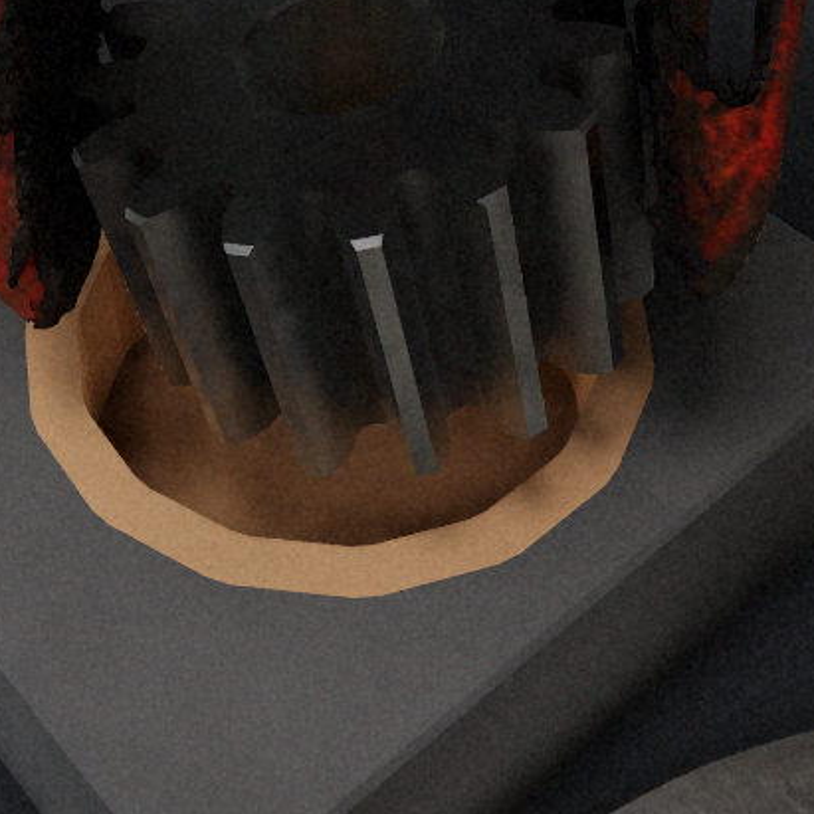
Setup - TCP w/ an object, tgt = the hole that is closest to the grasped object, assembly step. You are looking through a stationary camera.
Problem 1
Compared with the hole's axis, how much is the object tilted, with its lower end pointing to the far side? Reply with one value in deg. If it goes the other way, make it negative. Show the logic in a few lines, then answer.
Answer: If it were straight, the object would be seen about 43° from end-on
It's seen about 44° from end-on
Its top leans 44 - 43 = 1° to the far side, so its lower end points to the near side
So: -1
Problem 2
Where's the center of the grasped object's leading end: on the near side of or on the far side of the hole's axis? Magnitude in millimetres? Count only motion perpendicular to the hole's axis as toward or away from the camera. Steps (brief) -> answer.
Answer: Lower end at (396, 276), hole at (335, 324)
Gap along the axis ≈ 10.1 mm
Pushed straight in, it lands at (395, 354)
Its miss has a component of 30.1 px to the near side
Scale that way ≈ 8.46 px/mm
Offset = 30.1 / 8.46 = 3.6 mm
So: Near side, 3.6 mm
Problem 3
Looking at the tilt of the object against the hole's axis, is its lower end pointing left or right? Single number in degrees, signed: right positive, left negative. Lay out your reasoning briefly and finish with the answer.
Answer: Lower end at (396, 276)
20 mm back along its center line: (352, 97)
If it were straight, that would be at (399, 96)
The difference has a component of 47.0 px left
At about 13.21 px/mm, that's 47.0 / 13.21 = 3.6 mm
Its top leans asin(3.6 / 20) = 10° that way, so its lower end points right
So: 10
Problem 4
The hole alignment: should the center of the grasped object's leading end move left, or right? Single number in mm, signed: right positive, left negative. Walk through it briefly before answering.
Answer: Lower end at (396, 276), hole at (335, 324)
Gap along the axis ≈ 10.1 mm
Pushed straight in, it lands at (395, 354)
Its miss has a component of 59.9 px right
Scale that way ≈ 11.14 px/mm
Offset = 59.9 / 11.14 = 5.4 mm
So: -5.4
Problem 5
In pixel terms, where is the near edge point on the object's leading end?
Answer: (401, 481)
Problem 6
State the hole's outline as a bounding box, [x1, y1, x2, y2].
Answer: [76, 149, 597, 545]
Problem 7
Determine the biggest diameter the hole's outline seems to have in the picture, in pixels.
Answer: 523 px
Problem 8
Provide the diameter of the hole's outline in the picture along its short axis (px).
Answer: 394 px
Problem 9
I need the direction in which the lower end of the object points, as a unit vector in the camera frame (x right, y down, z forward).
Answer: [0.22, 0.71, 0.67]
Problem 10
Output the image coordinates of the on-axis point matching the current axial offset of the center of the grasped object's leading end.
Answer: (333, 246)
